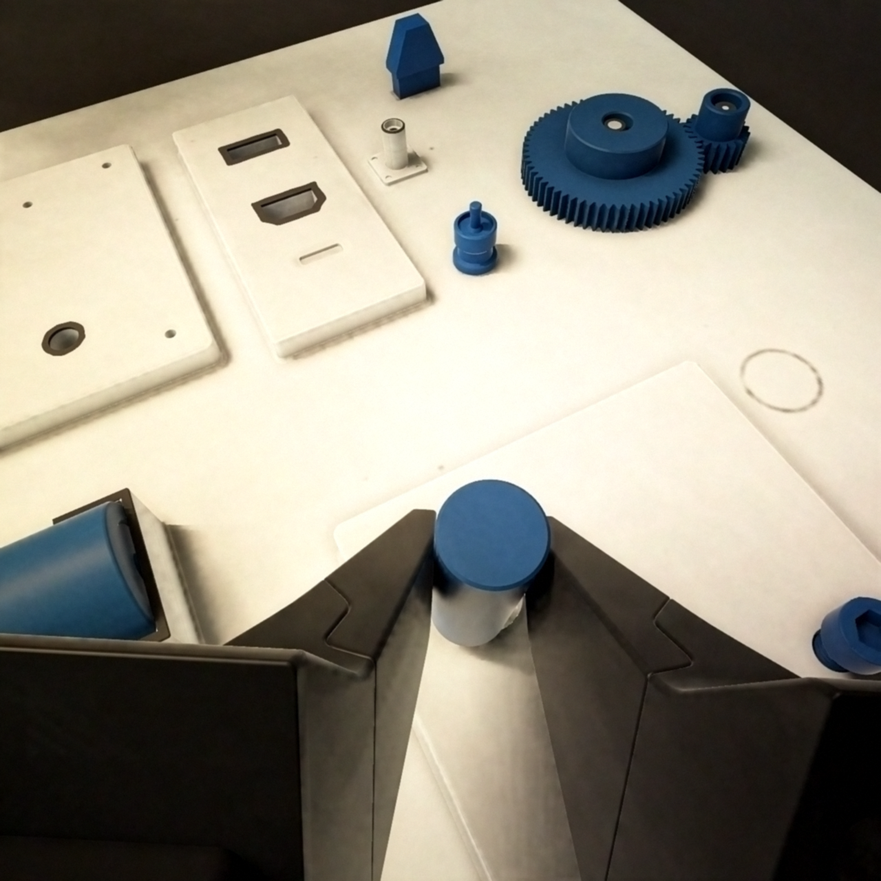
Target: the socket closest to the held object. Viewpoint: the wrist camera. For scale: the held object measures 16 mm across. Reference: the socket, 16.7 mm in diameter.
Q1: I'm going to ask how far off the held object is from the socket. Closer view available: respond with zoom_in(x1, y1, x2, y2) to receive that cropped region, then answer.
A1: zoom_in(330, 470, 650, 790)
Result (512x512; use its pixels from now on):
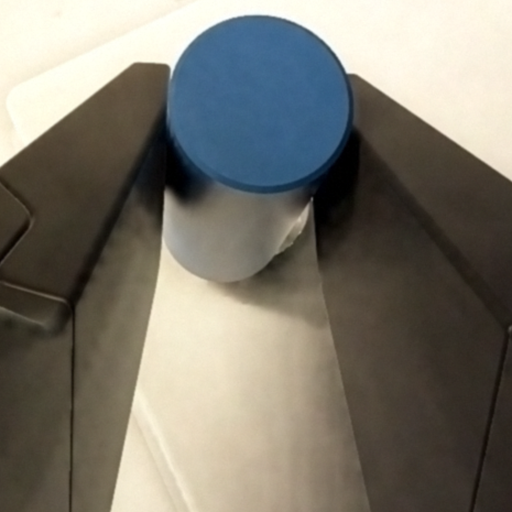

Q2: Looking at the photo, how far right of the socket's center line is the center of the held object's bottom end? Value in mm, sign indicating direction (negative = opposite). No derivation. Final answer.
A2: -3.2

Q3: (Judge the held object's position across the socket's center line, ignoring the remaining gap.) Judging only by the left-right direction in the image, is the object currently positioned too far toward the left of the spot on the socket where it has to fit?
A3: Yes

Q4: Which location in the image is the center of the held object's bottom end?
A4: (221, 218)

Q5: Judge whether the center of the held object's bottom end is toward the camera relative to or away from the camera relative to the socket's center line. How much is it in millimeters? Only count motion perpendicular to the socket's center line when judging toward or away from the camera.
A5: 5.1 mm toward

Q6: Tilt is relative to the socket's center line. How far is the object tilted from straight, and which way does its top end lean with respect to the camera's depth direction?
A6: 5 degrees, top end toward the camera

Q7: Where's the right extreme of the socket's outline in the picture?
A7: (308, 201)

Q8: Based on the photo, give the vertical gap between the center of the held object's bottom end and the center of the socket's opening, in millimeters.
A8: 7.5

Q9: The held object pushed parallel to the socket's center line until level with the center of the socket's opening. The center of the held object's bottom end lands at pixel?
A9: (221, 234)

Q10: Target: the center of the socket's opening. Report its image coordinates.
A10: (247, 198)

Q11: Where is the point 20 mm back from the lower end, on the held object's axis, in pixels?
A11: (234, 180)

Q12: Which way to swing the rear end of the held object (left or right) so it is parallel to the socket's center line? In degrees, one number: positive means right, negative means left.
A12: -4

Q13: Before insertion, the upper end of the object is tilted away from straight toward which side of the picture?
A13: Right

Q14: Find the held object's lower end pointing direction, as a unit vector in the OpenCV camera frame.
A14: [-0.03, 0.44, 0.90]
